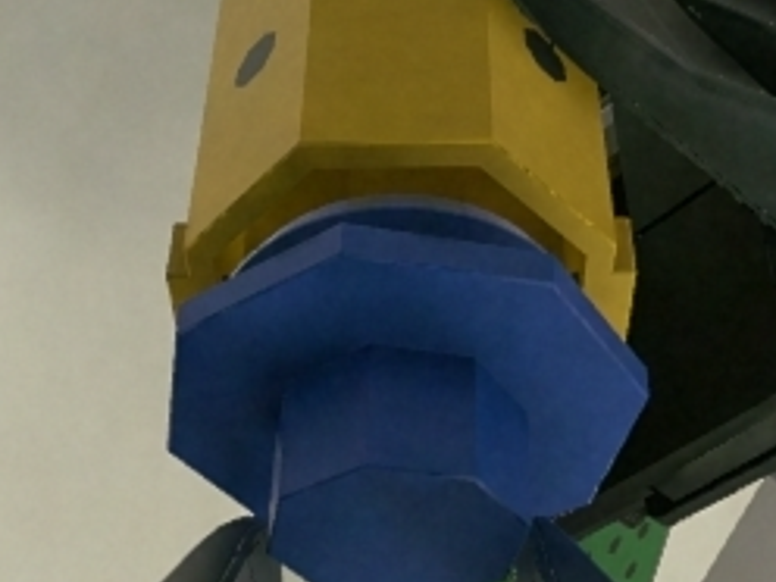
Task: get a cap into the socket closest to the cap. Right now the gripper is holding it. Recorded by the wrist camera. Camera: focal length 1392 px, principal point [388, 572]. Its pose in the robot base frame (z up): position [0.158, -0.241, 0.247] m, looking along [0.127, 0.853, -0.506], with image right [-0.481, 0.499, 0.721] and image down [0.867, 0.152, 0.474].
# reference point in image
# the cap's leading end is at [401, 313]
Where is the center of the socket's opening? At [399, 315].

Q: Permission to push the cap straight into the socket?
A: Not yet. Tilt the cap's rear end 4.6° to the near side, pivoting on its leading end. Shift the cap 5 mm to the far side. Then guide it straight in.
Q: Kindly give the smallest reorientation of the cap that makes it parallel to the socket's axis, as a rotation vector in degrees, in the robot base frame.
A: [2, -3, -3]
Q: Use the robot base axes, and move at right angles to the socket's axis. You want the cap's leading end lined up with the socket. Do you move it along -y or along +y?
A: +y
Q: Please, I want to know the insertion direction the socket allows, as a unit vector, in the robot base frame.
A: [-0.64, 0.38, -0.67]
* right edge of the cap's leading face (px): [570, 316]
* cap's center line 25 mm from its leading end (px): [397, 508]
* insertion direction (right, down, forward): [0.02, -0.81, 0.58]
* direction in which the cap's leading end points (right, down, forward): [0.02, -0.86, 0.52]
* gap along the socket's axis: 5 mm
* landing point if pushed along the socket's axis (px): [402, 281]
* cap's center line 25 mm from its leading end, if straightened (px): [399, 496]
